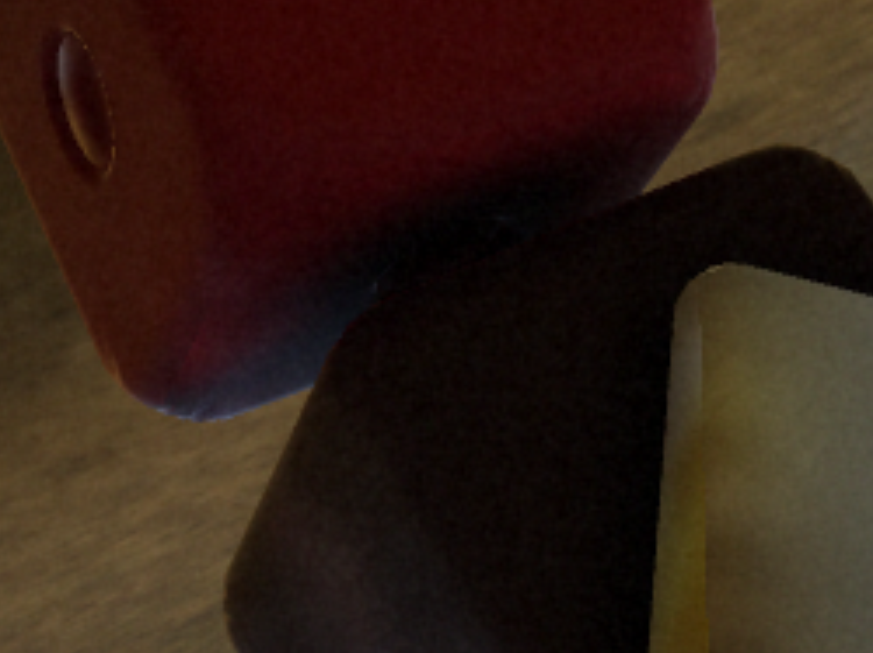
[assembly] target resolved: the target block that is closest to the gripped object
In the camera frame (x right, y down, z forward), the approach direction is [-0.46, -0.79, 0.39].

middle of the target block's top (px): (444, 262)
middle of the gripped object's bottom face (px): (501, 354)
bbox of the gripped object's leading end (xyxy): [197, 107, 816, 593]
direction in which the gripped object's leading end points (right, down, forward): [-0.53, -0.73, 0.43]
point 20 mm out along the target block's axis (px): (603, 569)
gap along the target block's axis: 4.6 mm
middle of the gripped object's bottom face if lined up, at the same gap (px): (479, 329)
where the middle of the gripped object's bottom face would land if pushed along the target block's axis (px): (468, 290)
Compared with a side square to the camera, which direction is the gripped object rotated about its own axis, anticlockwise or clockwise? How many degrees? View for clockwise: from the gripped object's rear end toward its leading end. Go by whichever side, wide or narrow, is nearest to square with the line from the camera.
clockwise, 31°
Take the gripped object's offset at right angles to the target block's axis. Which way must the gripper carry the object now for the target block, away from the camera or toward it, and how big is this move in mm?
Toward the camera, 7.5 mm.
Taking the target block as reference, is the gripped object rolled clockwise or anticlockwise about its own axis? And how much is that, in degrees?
clockwise, 1°
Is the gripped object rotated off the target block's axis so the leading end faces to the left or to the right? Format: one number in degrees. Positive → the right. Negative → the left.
-5
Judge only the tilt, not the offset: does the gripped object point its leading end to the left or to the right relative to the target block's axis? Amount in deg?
left, 5°
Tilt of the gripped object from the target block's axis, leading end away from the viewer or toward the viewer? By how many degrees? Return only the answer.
away, 3°
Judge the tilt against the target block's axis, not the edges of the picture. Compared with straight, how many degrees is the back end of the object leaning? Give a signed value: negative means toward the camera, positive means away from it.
-3°
